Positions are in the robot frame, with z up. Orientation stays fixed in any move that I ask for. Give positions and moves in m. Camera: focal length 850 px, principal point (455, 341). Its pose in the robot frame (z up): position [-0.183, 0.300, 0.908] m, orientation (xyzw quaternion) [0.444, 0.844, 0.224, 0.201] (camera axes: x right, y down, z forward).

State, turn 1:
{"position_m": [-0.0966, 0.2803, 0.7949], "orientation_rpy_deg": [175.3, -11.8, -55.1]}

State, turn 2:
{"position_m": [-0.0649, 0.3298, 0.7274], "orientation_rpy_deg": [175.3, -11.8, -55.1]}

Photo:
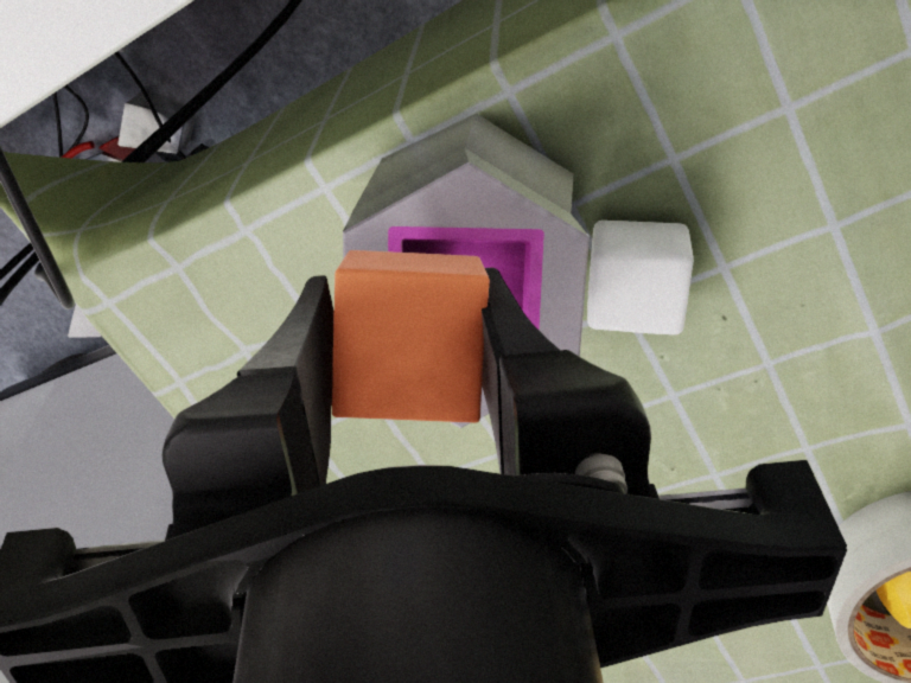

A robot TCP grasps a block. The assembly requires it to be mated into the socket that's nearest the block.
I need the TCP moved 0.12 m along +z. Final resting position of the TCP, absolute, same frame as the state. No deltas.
[-0.0649, 0.3298, 0.8474]
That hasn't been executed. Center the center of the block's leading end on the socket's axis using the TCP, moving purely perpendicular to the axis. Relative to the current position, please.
[-0.0063, 0.0136, -0.0020]
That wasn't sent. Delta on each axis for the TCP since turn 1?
[0.0317, 0.0495, -0.0675]
